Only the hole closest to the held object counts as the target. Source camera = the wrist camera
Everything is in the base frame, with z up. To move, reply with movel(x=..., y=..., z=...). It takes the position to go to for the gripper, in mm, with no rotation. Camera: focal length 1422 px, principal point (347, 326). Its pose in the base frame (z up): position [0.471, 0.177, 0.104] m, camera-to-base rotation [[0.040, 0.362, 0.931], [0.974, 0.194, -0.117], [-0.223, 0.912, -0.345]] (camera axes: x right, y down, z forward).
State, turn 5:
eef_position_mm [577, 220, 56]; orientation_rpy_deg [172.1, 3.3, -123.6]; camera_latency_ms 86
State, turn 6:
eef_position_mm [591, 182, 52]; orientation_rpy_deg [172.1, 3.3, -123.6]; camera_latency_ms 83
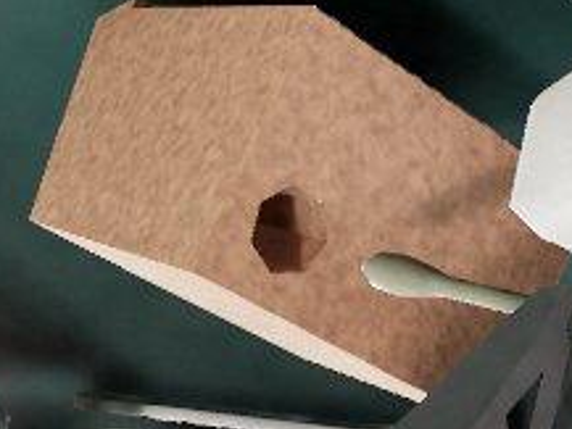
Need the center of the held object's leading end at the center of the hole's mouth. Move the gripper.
movel(x=592, y=172, z=49)
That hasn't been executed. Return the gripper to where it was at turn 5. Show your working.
Now at [591, 182, 52]
Move by [-14, 38, 4]
x: 591 - 14 = 577
y: 182 + 38 = 220
z: 52 + 4 = 56
So: movel(x=577, y=220, z=56)
